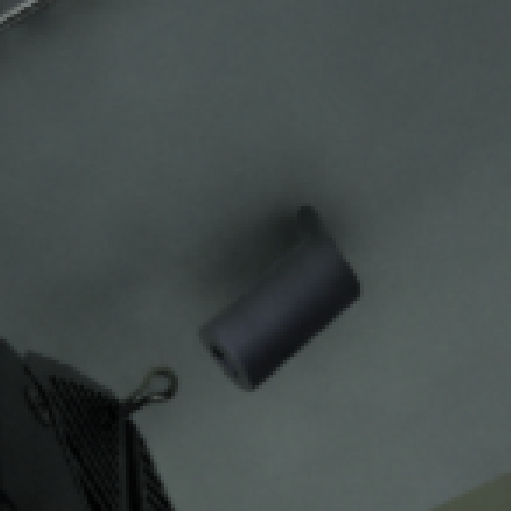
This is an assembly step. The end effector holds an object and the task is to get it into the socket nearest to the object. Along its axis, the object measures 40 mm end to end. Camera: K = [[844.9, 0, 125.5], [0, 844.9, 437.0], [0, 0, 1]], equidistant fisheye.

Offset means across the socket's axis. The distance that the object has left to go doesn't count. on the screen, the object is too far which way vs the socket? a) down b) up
b

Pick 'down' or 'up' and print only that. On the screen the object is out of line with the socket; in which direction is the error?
up

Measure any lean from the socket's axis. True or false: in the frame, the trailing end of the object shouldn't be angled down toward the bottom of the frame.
False
